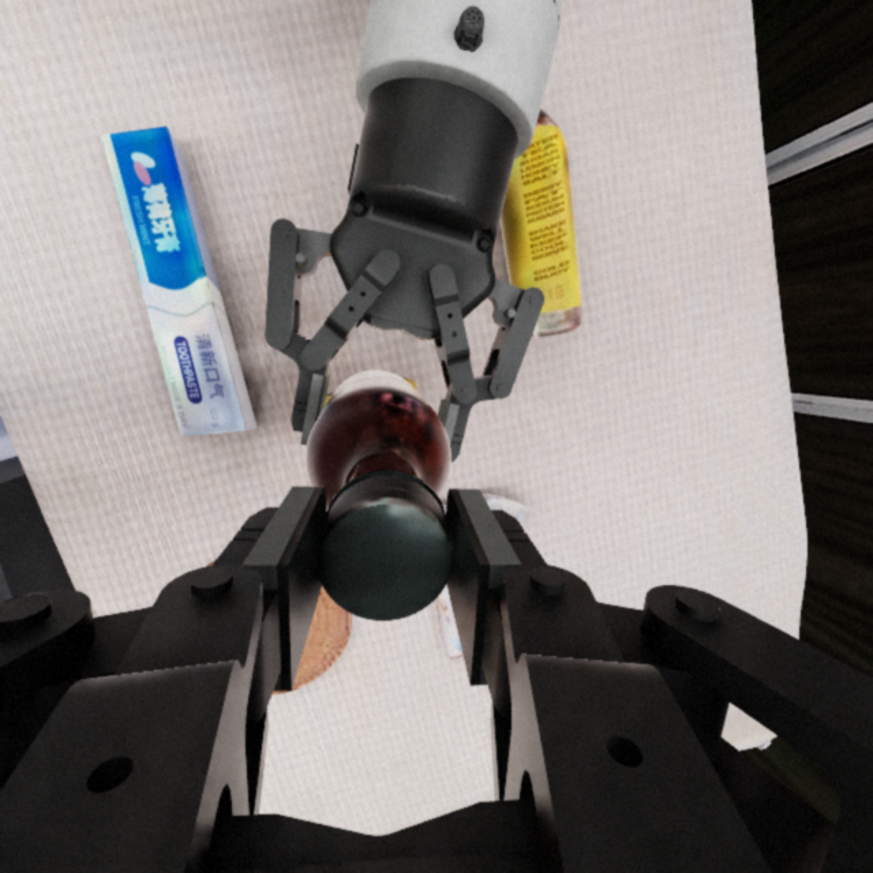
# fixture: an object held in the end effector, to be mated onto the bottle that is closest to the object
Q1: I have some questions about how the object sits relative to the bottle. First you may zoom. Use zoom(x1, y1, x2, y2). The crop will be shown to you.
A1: zoom(290, 400, 520, 630)
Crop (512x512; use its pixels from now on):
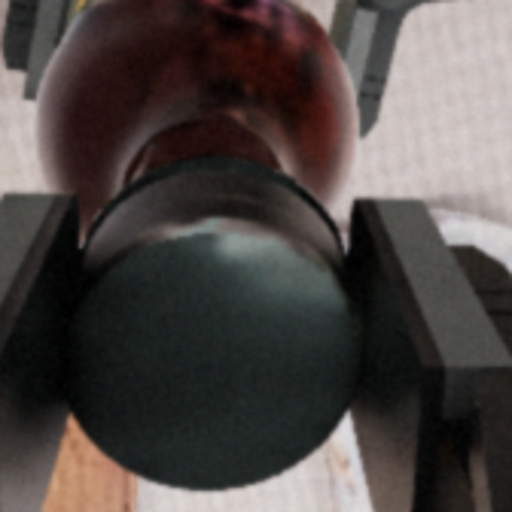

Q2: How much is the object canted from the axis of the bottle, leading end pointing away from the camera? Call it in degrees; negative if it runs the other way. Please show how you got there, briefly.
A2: If it were straight, the object would be seen about 21° from end-on
It's seen about 27° from end-on
Its tail end leans 27 - 21 = 6° farther from the camera, so its leading end points closer to the camera
Answer: -6

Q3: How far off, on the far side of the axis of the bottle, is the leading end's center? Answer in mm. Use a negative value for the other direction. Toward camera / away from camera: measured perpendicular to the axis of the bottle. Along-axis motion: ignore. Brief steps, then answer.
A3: Leading end at (214, 281), bottle at (207, 224)
Gap along the axis ≈ 30.6 mm
Pushed straight on, it lands at (208, 200)
Its miss has a component of 24.1 px closer to the camera
Scale that way ≈ 6.84 px/mm
Offset = 24.1 / 6.84 = 3.5 mm
Answer: -3.5

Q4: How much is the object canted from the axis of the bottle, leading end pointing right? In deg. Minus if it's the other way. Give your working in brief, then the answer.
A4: Leading end at (214, 281)
10 mm back along its center line: (213, 327)
If it were straight, that would be at (216, 317)
The difference has a component of 3.1 px left
At about 10.03 px/mm, that's 3.1 / 10.03 = 0.3 mm
Its tail end leans asin(0.3 / 10) = 2° that way, so its leading end points right
Answer: 2

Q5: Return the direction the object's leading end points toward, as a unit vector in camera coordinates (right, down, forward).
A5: [-0.10, -0.28, 0.96]

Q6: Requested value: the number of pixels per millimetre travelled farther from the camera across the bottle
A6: 6.8
